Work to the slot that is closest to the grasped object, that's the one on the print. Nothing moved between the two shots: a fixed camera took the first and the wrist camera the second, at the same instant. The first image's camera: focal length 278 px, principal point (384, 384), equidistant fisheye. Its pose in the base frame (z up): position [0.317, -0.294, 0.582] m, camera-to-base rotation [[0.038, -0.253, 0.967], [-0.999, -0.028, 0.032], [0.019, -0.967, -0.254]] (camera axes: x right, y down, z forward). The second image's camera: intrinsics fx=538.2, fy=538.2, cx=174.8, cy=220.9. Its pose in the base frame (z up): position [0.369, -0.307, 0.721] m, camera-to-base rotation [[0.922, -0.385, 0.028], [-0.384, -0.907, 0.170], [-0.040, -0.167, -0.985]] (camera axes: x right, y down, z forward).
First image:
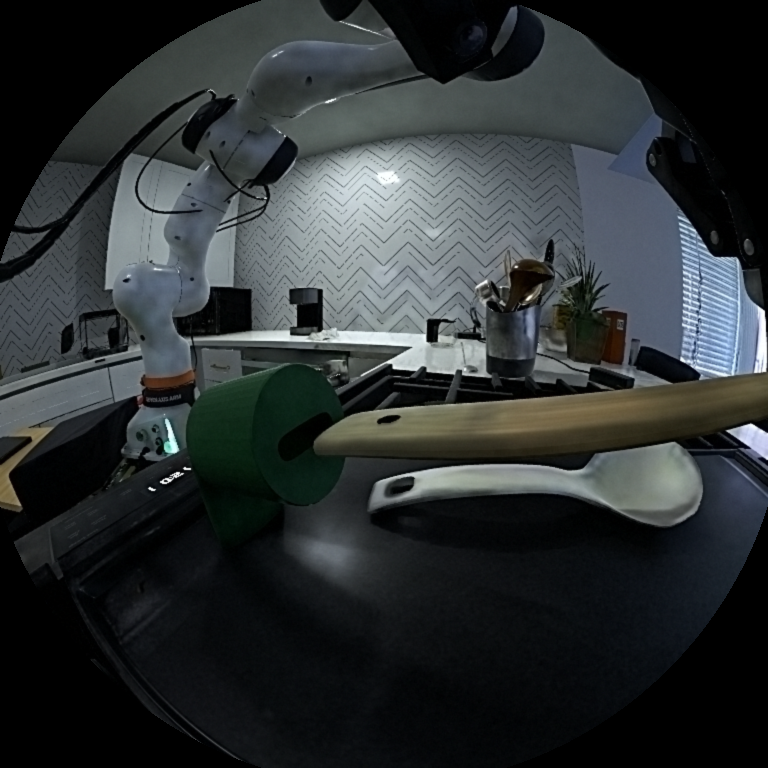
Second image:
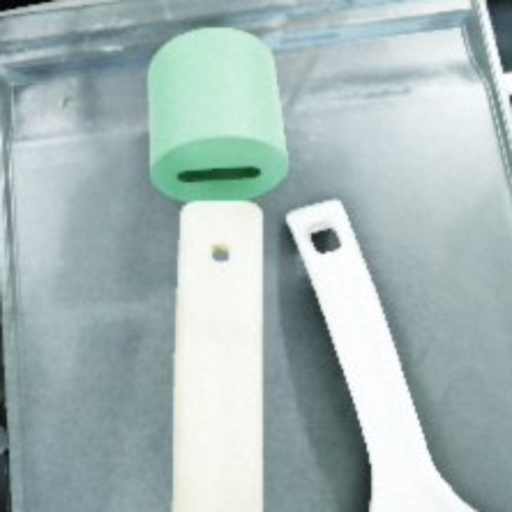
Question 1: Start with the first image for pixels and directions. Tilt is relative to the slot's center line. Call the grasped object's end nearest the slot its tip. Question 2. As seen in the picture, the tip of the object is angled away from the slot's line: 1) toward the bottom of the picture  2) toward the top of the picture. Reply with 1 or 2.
2
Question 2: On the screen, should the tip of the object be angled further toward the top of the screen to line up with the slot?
No
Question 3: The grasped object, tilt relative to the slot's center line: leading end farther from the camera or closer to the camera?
farther
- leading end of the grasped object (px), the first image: (337, 432)
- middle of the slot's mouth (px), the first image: (308, 434)
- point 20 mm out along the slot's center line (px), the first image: (362, 430)
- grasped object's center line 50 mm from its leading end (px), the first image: (517, 423)
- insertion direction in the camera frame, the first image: [-0.90, 0.14, 0.41]
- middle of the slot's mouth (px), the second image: (218, 174)
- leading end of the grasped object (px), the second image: (221, 204)
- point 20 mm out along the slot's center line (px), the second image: (223, 228)
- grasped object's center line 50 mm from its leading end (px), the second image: (220, 360)
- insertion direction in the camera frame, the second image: [-0.04, -0.91, 0.42]
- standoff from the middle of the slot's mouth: 11.4 mm
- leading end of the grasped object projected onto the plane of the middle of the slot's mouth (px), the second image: (218, 174)
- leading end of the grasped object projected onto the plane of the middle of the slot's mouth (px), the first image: (308, 433)
